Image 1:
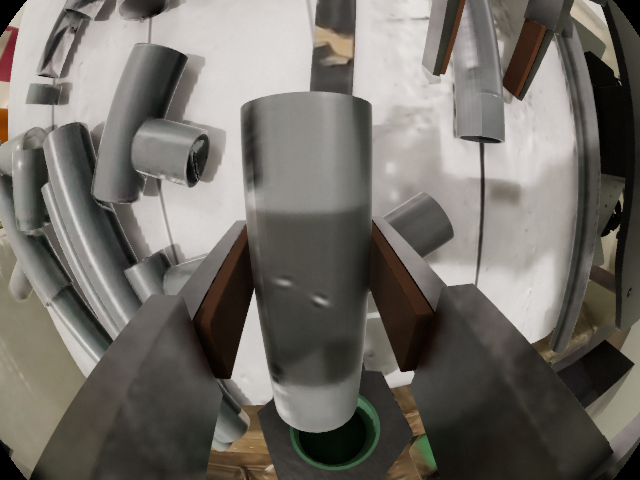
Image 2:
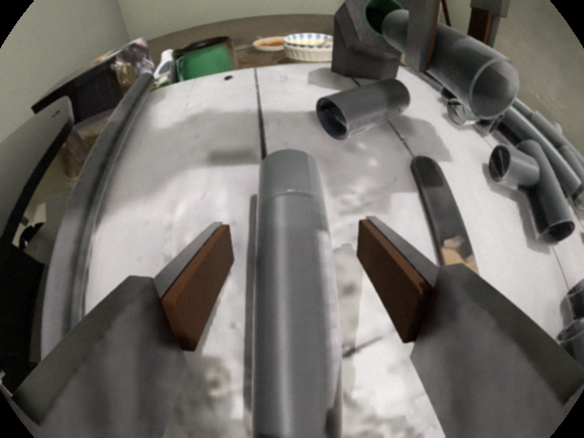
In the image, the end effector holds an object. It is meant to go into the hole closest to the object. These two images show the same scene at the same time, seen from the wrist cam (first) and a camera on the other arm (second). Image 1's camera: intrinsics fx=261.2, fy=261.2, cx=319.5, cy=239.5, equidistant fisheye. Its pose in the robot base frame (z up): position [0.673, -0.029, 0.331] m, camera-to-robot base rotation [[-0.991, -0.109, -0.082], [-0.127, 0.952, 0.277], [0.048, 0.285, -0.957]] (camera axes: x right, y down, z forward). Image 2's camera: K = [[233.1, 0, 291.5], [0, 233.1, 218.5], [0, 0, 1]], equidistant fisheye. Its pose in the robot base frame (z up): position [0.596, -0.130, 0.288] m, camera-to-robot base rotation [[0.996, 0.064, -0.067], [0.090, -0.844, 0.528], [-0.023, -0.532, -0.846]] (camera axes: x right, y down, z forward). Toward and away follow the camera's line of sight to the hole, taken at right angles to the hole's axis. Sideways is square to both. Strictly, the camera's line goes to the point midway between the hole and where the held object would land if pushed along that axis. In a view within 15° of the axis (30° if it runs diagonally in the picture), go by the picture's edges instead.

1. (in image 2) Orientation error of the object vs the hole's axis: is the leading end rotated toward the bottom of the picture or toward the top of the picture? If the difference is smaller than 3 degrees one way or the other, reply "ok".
up
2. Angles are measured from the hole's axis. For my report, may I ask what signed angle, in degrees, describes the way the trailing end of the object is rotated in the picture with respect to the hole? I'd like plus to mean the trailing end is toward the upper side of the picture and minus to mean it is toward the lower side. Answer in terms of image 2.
-20°
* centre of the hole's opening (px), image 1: (335, 428)
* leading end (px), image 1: (316, 399)
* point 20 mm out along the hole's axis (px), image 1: (337, 423)
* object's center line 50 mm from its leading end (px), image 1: (311, 297)
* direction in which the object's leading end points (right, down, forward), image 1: [0.02, 0.95, 0.31]
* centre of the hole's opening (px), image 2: (386, 16)
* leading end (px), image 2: (401, 29)
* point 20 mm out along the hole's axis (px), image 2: (398, 10)
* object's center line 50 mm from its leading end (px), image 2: (437, 48)
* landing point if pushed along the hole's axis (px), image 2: (395, 31)
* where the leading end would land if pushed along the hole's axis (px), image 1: (316, 404)
